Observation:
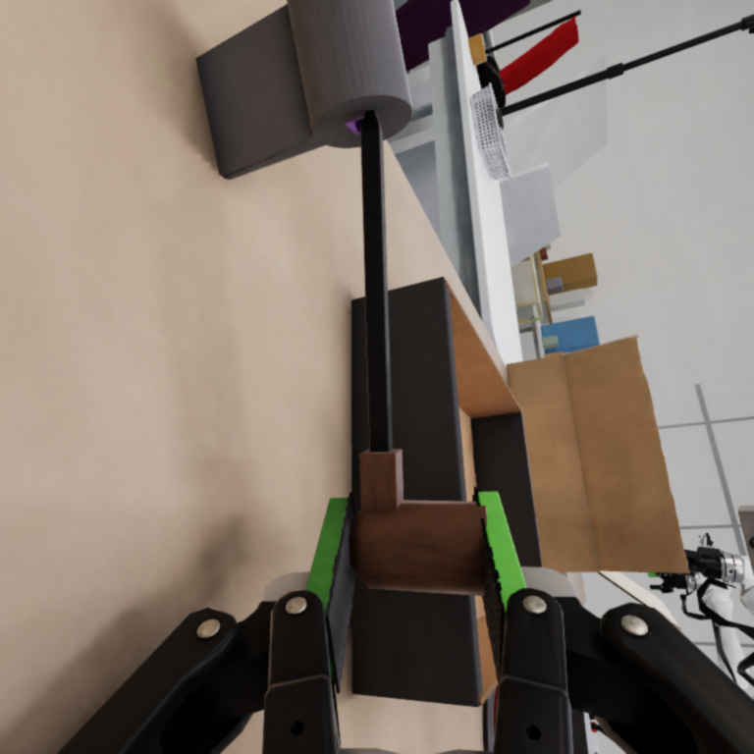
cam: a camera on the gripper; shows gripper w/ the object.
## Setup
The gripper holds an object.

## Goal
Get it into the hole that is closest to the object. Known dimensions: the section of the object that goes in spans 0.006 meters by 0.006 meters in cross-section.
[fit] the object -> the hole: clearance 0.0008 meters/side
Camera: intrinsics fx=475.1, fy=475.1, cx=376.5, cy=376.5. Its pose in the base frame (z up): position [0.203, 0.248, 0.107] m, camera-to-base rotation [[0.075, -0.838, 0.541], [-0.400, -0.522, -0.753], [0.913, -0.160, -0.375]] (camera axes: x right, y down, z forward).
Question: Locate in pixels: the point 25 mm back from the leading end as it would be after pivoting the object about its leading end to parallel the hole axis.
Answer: (386, 191)

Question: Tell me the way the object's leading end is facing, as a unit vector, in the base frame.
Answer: [0.85, 0.51, 0.12]

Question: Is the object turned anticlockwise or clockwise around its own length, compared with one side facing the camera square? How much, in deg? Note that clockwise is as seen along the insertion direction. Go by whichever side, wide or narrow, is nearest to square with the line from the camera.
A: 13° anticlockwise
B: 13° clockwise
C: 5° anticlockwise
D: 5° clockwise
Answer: A

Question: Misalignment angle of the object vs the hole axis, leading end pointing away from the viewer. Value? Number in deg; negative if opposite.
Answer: 5

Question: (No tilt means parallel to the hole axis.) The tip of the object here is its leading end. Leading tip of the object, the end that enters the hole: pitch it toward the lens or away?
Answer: Toward the lens

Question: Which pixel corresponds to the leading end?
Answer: (371, 112)

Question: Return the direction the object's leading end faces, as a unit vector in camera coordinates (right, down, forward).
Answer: [-0.03, -1.00, 0.03]

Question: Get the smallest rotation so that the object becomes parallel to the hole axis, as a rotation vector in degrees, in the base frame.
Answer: [-4, 5, 7]

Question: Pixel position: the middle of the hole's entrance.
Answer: (363, 124)

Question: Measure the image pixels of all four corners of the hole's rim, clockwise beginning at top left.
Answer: (348, 124), (369, 115), (377, 124), (357, 132)

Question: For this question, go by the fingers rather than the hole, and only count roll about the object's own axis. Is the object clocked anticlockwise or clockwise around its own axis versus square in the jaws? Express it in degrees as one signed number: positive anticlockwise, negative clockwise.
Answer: 8

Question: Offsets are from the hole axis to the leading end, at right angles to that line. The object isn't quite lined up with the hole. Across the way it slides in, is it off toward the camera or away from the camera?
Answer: toward

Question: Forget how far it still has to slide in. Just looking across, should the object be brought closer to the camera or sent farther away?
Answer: farther away

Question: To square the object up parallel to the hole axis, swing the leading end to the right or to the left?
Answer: Left

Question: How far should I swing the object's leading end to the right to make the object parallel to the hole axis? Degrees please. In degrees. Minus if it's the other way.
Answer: -9

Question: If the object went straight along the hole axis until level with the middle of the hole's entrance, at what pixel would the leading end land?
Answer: (370, 110)

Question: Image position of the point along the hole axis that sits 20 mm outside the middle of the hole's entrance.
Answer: (374, 184)
